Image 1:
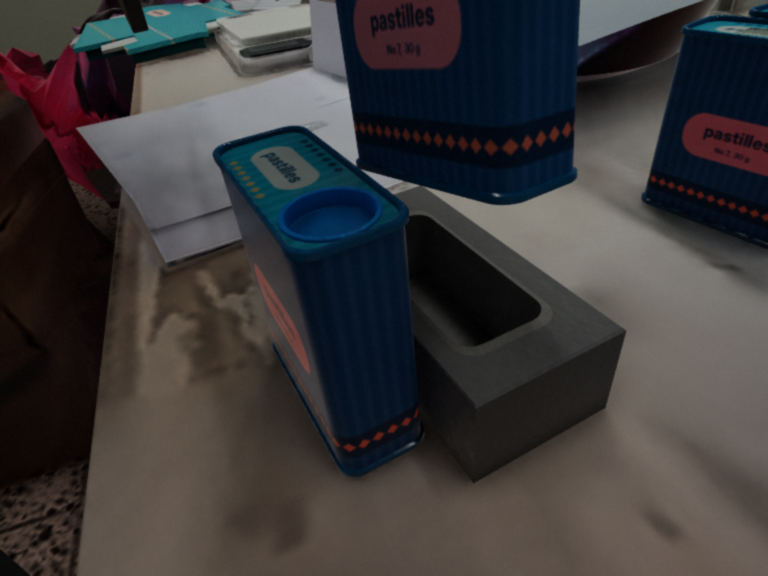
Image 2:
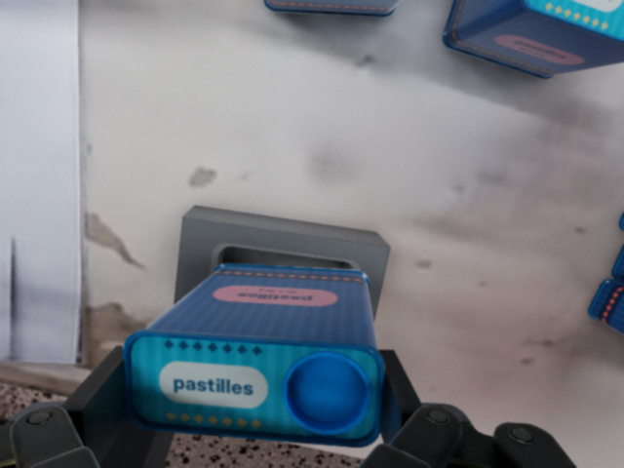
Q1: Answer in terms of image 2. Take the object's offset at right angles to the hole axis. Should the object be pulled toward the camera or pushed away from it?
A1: pushed
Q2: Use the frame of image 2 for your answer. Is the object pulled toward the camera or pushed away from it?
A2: pulled
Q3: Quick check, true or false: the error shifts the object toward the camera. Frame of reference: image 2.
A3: True
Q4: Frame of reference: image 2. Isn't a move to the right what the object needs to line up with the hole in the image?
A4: No
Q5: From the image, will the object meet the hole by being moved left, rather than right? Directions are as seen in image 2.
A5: Yes
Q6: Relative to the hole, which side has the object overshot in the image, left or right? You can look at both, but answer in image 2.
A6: Right
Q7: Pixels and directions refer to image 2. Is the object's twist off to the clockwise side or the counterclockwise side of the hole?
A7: counterclockwise
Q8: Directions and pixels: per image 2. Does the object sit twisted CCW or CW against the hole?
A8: It sits twisted 7.8° CCW.
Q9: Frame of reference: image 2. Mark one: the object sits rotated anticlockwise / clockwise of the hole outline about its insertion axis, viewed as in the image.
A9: anticlockwise
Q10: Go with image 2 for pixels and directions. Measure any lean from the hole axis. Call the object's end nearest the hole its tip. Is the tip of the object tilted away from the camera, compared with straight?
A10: Yes
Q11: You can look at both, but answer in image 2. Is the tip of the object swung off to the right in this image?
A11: Yes.
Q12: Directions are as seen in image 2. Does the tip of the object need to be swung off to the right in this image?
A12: No.
